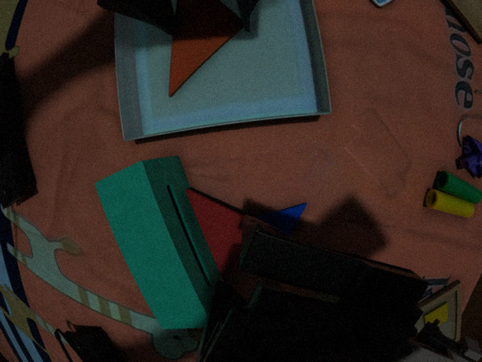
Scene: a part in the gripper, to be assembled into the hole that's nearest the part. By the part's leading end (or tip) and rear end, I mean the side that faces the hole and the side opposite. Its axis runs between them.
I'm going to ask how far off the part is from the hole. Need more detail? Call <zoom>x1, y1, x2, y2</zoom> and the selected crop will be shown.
<zoom>70, 110, 290, 330</zoom>
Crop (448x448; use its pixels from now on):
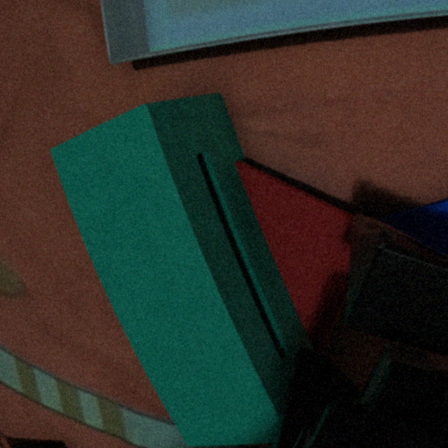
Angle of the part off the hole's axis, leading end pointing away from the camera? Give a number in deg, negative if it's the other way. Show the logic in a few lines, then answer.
If it were straight, the part would be seen about 65° from end-on
It's seen about 58° from end-on
Its rear end leans 65 - 58 = 7° towards the camera, so its leading end points away from the camera
Final answer: 7
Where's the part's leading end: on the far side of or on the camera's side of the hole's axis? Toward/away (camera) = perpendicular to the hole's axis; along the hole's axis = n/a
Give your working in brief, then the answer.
Leading end at (276, 261), hole at (244, 263)
Gap along the axis ≈ 8.0 mm
Pushed straight in, it lands at (259, 265)
Its miss has a component of 13.9 px away from the camera
Scale that way ≈ 1.19 px/mm
Offset = 13.9 / 1.19 = 11.7 mm
Final answer: Far side
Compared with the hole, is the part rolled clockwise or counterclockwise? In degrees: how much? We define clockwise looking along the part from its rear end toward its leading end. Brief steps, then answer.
Across its leading end, its midline runs from (236, 162) to (318, 354)
Matched to the hole, that would run from (229, 164) to (322, 347)
So it's rolled about 7° clockwise
Final answer: Clockwise, 7°
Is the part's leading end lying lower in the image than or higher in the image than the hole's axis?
Lower
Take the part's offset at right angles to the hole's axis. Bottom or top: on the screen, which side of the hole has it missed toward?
bottom
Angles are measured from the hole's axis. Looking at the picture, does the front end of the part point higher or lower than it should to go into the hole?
lower
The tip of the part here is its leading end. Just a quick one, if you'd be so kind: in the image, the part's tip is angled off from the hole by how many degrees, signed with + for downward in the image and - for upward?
+4°
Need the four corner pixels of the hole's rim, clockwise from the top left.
(195, 154), (206, 150), (290, 355), (284, 366)
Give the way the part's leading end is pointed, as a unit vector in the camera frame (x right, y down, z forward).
[-0.87, 0.38, 0.32]
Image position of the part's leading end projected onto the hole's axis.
(262, 258)
